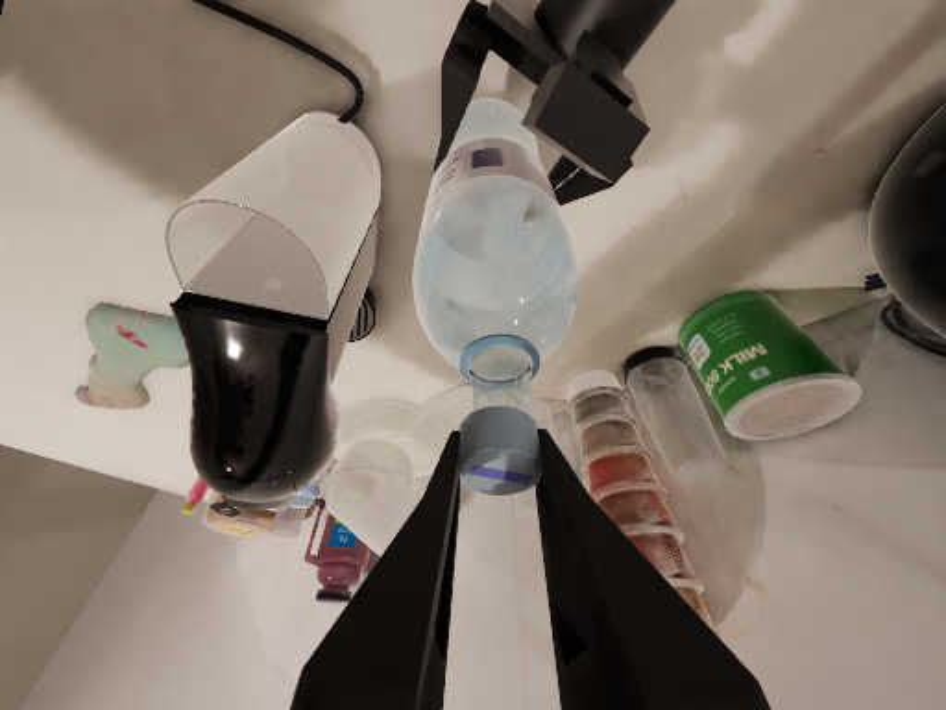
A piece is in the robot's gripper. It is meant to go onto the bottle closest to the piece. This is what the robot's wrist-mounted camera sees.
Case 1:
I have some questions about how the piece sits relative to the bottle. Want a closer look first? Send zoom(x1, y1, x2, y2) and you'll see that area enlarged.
zoom(390, 350, 580, 540)
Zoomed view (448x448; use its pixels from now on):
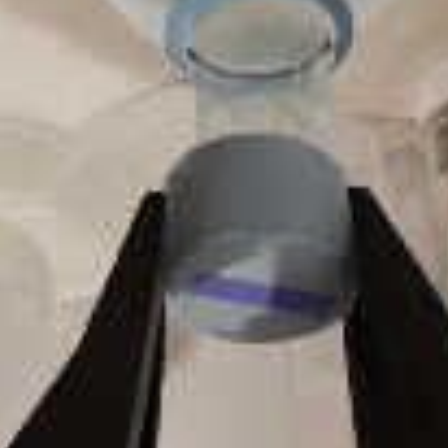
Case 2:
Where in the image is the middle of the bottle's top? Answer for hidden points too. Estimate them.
(264, 129)
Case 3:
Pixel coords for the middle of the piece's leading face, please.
(254, 195)
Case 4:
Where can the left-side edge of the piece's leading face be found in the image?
(162, 198)
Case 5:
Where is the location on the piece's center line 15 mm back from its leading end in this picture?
(258, 281)
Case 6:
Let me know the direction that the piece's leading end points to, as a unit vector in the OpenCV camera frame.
[0.02, -0.64, 0.77]
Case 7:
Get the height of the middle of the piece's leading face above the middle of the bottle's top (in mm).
8.4 mm
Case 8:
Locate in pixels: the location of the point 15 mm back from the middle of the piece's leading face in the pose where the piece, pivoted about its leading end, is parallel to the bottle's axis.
(259, 288)
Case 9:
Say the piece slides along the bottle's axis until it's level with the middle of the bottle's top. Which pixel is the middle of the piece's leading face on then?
(252, 149)
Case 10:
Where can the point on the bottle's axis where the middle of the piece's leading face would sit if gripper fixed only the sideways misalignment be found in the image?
(266, 175)
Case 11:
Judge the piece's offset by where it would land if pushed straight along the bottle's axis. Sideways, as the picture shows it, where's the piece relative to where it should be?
Too far left
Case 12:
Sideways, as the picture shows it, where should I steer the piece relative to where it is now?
Further right
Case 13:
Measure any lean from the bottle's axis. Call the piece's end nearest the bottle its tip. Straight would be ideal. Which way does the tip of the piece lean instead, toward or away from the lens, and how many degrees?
Away from the lens, 7.7°
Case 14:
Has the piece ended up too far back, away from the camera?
Yes
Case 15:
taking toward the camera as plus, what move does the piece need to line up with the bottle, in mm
+5.6 mm
